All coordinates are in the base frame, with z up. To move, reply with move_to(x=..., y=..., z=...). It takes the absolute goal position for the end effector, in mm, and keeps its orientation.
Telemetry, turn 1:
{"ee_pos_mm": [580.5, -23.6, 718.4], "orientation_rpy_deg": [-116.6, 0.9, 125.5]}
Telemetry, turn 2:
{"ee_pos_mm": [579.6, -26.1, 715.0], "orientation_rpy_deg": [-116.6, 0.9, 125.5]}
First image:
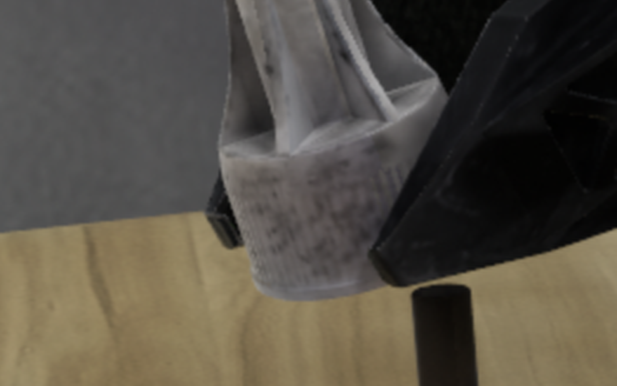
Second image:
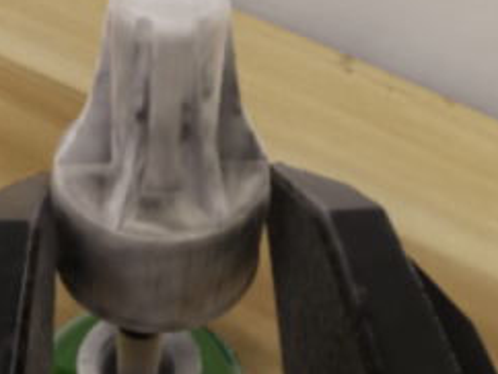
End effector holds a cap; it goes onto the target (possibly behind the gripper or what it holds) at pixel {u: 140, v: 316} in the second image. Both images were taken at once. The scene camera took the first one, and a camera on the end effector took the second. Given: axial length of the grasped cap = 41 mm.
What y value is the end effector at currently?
-26.1

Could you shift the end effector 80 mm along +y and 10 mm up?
move_to(x=579.6, y=53.9, z=725.0)

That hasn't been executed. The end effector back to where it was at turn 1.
move_to(x=580.5, y=-23.6, z=718.4)

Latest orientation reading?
[-116.6, 0.9, 125.5]
